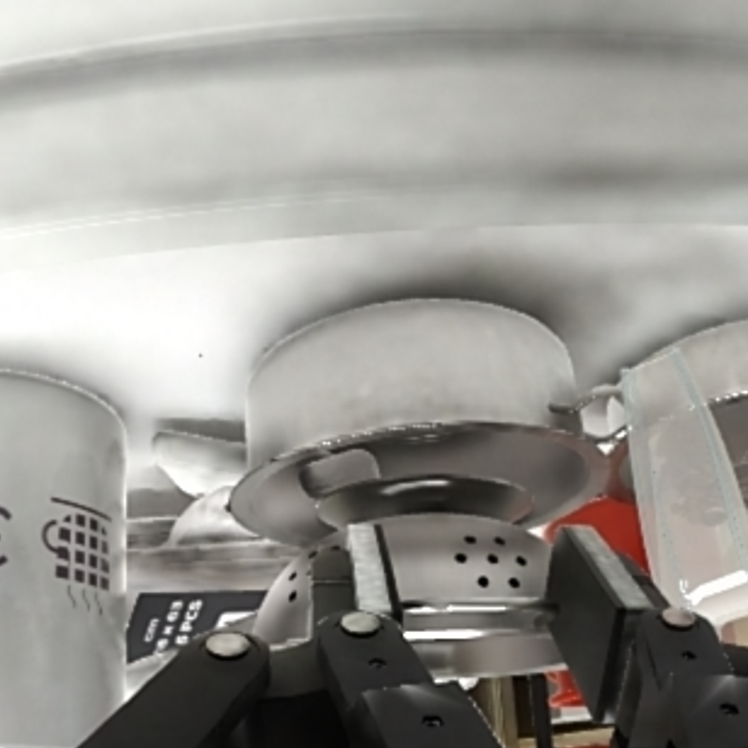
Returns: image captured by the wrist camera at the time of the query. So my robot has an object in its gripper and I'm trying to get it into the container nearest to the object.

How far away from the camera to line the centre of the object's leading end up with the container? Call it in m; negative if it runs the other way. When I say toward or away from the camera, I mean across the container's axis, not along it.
0.001
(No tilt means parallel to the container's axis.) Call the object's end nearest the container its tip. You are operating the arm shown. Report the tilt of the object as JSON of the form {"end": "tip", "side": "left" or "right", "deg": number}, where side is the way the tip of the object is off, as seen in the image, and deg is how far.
{"end": "tip", "side": "right", "deg": 4}
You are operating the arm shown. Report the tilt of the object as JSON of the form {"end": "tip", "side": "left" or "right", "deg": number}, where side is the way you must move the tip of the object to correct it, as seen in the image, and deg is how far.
{"end": "tip", "side": "left", "deg": 4}
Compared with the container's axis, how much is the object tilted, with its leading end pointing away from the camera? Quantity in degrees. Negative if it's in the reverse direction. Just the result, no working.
-2
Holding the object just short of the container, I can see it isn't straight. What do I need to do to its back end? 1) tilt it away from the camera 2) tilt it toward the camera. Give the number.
2
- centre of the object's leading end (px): (425, 506)
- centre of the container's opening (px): (421, 501)
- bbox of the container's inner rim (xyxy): [248, 432, 591, 548]
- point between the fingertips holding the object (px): (463, 570)
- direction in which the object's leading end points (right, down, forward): [0.02, -0.96, 0.30]
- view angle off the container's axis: 72°
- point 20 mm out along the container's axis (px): (428, 575)
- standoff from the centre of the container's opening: 0.002 m
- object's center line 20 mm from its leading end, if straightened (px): (432, 581)
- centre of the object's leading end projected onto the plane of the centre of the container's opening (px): (424, 499)
